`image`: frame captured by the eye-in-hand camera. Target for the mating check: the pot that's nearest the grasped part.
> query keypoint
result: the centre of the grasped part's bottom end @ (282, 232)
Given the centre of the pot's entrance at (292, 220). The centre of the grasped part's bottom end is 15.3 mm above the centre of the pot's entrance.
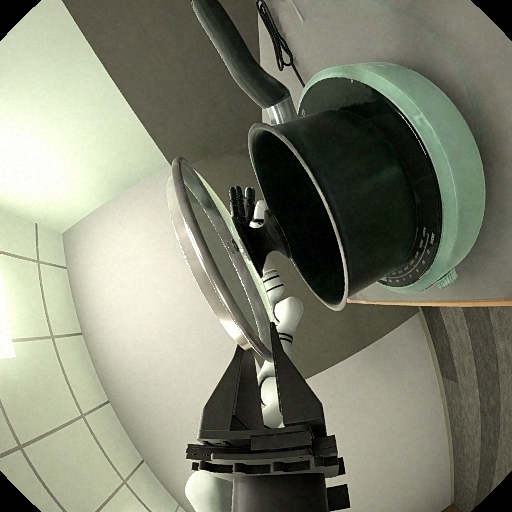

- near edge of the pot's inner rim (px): (324, 204)

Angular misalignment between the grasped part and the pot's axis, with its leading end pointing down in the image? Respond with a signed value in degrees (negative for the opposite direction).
-1

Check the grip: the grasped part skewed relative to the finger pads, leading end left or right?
right
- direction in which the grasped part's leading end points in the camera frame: [0.90, -0.43, -0.02]
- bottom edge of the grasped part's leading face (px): (291, 252)
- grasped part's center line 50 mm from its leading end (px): (231, 256)

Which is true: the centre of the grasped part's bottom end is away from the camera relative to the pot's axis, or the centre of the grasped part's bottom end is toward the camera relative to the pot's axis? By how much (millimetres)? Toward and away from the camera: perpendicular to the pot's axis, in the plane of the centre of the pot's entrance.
Can't tell exactly from this view: somewhere between 22 mm toward and 5 mm toward. I'd look again from closer, or from another side.
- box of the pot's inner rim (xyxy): [253, 130, 344, 305]
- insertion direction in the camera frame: [0.91, -0.41, 0.03]
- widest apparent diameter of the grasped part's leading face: 45 px
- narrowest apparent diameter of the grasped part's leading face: 6 px
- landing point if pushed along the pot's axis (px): (297, 225)
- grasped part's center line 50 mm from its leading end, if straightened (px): (230, 255)
